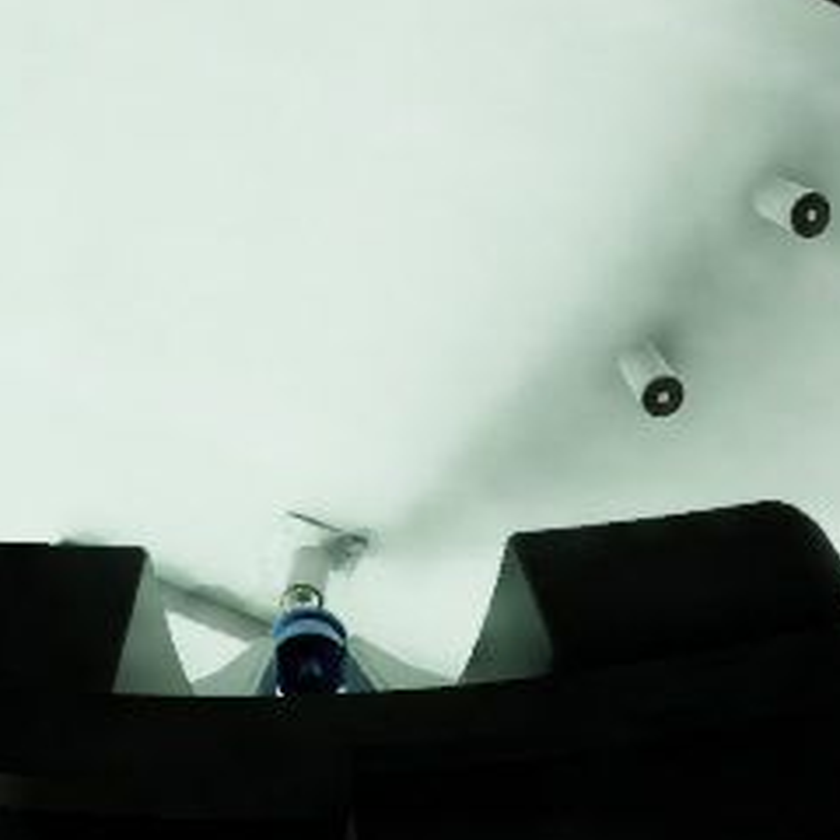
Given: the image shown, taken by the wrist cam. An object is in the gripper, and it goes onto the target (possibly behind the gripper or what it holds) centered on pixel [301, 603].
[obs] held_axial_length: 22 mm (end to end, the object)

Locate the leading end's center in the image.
(309, 641)
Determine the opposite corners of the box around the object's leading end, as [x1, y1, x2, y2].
[269, 605, 348, 676]
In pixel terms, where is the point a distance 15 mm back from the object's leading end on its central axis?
(309, 668)
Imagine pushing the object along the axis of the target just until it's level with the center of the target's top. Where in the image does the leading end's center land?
(313, 620)
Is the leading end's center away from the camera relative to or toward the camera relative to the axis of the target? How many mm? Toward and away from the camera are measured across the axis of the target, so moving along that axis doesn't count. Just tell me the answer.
3.6 mm away
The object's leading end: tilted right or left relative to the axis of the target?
Left
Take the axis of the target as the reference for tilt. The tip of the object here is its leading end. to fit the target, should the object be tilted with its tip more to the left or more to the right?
right
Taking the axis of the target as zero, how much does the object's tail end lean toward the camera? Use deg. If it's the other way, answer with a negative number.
19.4
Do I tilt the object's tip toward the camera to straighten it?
Yes.
